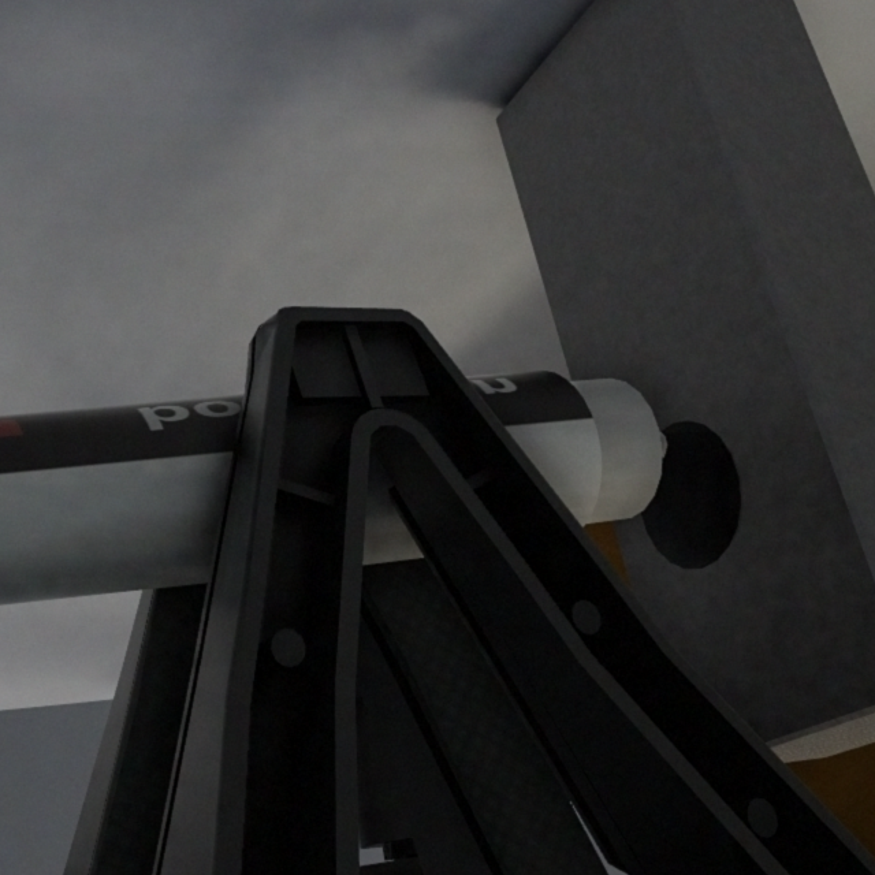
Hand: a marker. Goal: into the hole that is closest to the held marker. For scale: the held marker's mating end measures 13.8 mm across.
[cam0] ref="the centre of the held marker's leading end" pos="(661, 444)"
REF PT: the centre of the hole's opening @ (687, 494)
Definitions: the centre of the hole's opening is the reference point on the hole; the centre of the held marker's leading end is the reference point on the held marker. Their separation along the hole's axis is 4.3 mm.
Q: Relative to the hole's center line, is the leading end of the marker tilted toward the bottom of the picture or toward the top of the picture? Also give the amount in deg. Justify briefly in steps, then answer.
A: Leading end at (661, 444)
50 mm back along its center line: (202, 490)
If it were straight, that would be at (195, 446)
The difference has a component of 44.2 px toward the bottom of the picture
At about 11.78 px/mm, that's 44.2 / 11.78 = 3.8 mm
Its tail end leans asin(3.8 / 50) = 4° that way, so its leading end points toward the top of the picture
So: up, 4 degrees

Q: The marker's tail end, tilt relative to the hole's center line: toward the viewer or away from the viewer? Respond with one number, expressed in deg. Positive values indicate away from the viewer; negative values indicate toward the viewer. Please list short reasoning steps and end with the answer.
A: If it were straight, the marker would be seen about 50° from end-on
It's seen about 49° from end-on
Its tail end leans 50 - 49 = 1° toward the viewer, so its leading end points away from the viewer
So: -1

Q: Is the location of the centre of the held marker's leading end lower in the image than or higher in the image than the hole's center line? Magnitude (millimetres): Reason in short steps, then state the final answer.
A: Leading end at (661, 444), hole at (687, 494)
Gap along the axis ≈ 4.3 mm
Pushed straight in, it lands at (695, 443)
Its miss has a component of 50.8 px toward the top of the picture
Scale that way ≈ 9.82 px/mm
Offset = 50.8 / 9.82 = 5.2 mm
So: higher, 5.2 mm

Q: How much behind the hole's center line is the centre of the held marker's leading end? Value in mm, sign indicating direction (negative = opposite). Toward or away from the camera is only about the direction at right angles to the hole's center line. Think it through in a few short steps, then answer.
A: Leading end at (661, 444), hole at (687, 494)
Gap along the axis ≈ 4.3 mm
Pushed straight in, it lands at (695, 443)
Its miss has a component of 9.4 px toward the viewer
Scale that way ≈ 6.76 px/mm
Offset = 9.4 / 6.76 = 1.4 mm
So: -1.4
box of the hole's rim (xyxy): [639, 421, 740, 569]
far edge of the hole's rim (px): (638, 494)
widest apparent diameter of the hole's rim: 148 px
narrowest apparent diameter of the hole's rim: 101 px
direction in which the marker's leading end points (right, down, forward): [0.90, -0.06, 0.43]
